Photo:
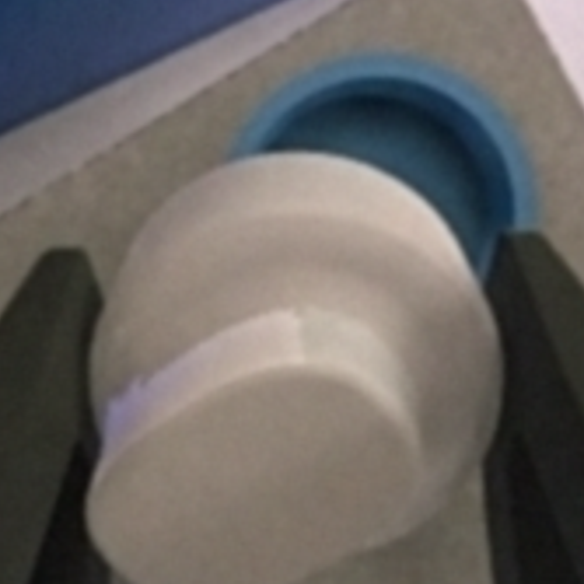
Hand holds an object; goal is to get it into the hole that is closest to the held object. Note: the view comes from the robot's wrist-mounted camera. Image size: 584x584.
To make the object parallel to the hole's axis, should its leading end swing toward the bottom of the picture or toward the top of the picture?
Down
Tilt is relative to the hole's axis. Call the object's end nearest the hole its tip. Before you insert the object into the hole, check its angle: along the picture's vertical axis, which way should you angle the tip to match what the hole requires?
Down
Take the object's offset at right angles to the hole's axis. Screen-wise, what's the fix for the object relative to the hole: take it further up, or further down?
Take it further up on the screen.
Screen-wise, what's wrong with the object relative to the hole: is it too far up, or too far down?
It's too far down on the screen.
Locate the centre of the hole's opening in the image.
(374, 218)
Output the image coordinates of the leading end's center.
(292, 327)
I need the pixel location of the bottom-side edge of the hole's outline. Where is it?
(372, 355)
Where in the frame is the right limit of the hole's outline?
(515, 217)
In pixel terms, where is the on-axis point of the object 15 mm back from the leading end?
(293, 411)
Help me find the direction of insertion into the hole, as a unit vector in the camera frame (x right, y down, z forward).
[0.06, -0.11, 0.99]
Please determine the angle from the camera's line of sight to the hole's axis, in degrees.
6 degrees
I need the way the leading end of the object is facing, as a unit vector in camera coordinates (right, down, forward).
[0.05, -0.45, 0.89]
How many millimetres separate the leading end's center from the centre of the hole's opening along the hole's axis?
Hard to tell when looking along the axis: about 26 to 39 mm. A look from the side would help.
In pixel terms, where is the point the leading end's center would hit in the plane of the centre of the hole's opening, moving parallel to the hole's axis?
(289, 303)
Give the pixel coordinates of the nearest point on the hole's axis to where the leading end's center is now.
(411, 208)
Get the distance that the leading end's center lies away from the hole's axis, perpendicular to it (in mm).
16 mm
